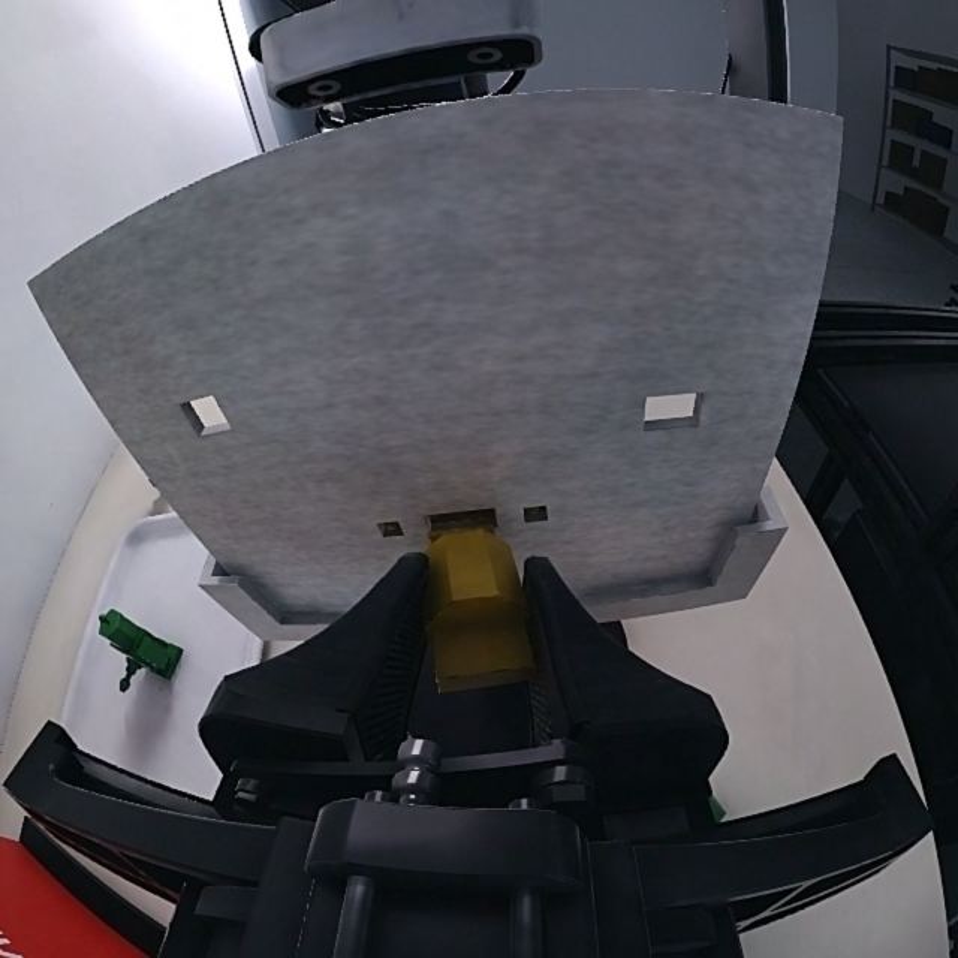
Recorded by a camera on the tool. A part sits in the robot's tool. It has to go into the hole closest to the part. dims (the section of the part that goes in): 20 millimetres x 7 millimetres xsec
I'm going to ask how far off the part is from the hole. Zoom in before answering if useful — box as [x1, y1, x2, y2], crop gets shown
[300, 440, 630, 770]
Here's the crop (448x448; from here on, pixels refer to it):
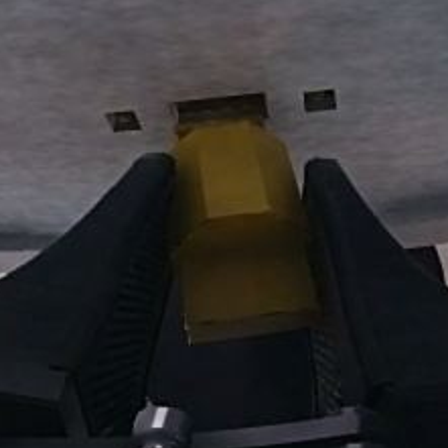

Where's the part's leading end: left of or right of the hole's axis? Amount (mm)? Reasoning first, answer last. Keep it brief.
Leading end at (218, 128), hole at (219, 112)
Gap along the axis ≈ 4.7 mm
Pushed straight in, it lands at (219, 112)
Its miss has a component of 0.2 px left
Scale that way ≈ 4.38 px/mm
Offset = 0.2 / 4.38 = 0.0 mm
Final answer: 0.0 mm

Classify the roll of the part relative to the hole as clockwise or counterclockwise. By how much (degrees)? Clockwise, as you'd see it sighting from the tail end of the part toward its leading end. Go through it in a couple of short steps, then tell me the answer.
Across its leading end, its midline runs from (174, 133) to (262, 123)
Matched to the hole, that would run from (175, 138) to (262, 118)
So it's rolled about 7° clockwise
Final answer: 7° clockwise

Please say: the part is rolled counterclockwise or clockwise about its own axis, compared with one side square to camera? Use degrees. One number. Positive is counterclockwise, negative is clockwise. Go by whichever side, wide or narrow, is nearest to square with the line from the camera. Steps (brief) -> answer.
Across its leading end, its midline runs from (174, 133) to (262, 123)
Square to the camera, that would run from (174, 135) to (262, 121)
So it's rolled about 4° clockwise
Final answer: -4

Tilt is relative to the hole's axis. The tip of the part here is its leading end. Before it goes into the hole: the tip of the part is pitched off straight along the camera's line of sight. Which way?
Away from the lens

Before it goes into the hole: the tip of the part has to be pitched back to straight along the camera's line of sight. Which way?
Toward the lens

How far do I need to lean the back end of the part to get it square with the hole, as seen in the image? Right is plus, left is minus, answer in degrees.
-7°

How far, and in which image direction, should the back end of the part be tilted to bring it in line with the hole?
7° to the left

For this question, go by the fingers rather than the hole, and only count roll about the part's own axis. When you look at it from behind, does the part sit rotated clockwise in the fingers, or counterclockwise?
counterclockwise

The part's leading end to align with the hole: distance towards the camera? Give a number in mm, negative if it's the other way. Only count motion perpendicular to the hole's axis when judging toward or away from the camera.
0.1
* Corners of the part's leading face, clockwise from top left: (172, 121), (262, 110), (263, 135), (176, 145)
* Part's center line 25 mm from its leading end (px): (232, 208)
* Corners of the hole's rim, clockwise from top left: (168, 104), (263, 94), (268, 119), (177, 128)
